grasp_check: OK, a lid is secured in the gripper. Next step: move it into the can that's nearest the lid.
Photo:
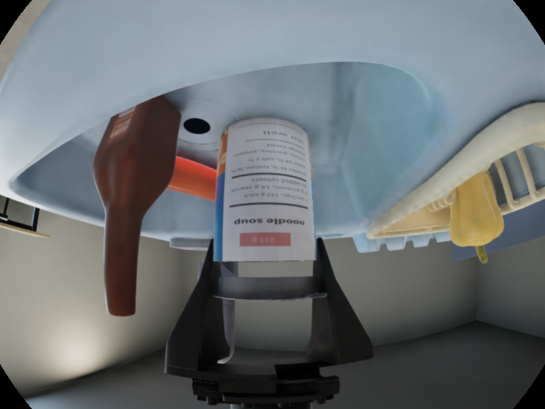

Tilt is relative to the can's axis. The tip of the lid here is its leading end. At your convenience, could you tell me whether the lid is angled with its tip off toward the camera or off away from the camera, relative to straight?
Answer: Away
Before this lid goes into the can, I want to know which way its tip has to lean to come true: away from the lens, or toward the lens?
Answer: Toward the lens
